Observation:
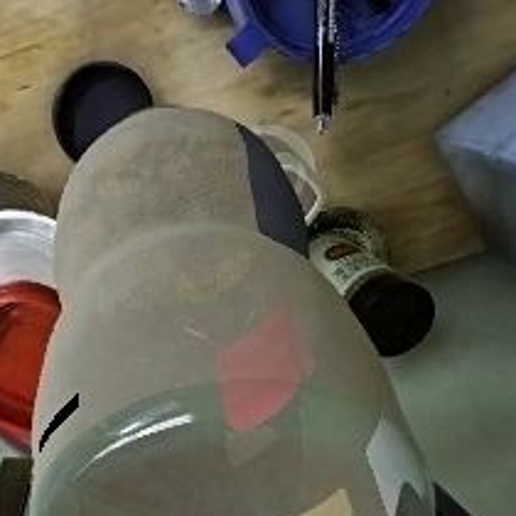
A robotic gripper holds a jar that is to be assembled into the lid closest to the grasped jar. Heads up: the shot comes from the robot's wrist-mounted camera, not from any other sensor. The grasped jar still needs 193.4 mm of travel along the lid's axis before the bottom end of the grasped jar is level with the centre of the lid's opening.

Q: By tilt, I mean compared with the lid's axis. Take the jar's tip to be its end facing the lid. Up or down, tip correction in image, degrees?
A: Down 11°

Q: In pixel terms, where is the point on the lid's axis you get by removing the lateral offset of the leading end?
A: (175, 188)

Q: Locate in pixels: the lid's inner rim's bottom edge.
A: (104, 169)

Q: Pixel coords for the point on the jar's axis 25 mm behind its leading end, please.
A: (168, 207)

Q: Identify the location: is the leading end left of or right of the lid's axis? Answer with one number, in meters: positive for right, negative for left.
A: -0.0049

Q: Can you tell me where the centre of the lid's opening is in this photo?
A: (104, 119)

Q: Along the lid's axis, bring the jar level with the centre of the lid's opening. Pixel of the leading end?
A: (97, 113)

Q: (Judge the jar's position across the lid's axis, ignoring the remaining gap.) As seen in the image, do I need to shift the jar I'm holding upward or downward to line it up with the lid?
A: downward

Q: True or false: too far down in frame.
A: False

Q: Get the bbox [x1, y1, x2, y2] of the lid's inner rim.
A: [57, 66, 150, 168]
